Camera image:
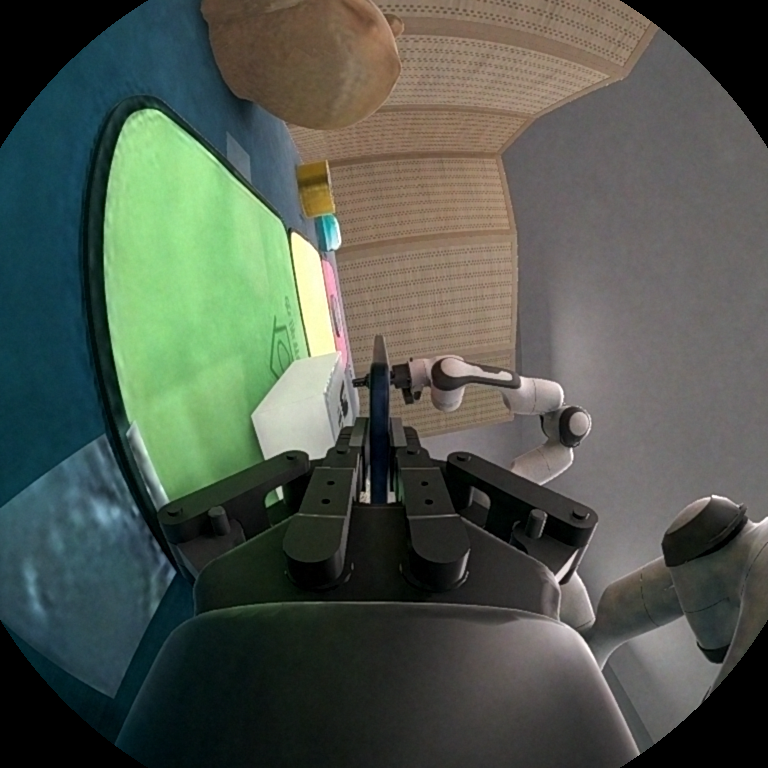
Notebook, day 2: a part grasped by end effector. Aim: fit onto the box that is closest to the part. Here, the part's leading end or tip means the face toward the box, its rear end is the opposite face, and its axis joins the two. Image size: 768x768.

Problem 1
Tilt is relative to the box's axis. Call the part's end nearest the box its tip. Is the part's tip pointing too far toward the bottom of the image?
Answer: No
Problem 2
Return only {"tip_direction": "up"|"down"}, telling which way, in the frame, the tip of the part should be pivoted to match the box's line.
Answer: {"tip_direction": "down"}
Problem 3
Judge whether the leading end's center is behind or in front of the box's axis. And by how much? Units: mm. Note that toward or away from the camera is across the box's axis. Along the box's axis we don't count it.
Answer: Unclear from this view: somewhere between 13.0 mm in front and 13.0 mm behind. I'd look again from closer, or from another side.
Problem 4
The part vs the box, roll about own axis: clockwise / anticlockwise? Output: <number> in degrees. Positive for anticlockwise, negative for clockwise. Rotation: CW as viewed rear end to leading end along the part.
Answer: -2.0
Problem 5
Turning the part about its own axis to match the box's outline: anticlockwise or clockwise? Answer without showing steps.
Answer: anticlockwise
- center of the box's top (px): (343, 407)
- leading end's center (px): (372, 402)
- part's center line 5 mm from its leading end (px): (379, 402)
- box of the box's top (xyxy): [324, 350, 352, 493]
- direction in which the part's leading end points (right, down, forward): [-1.00, -0.01, -0.02]
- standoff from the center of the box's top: 22.5 mm
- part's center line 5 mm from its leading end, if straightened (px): (379, 401)
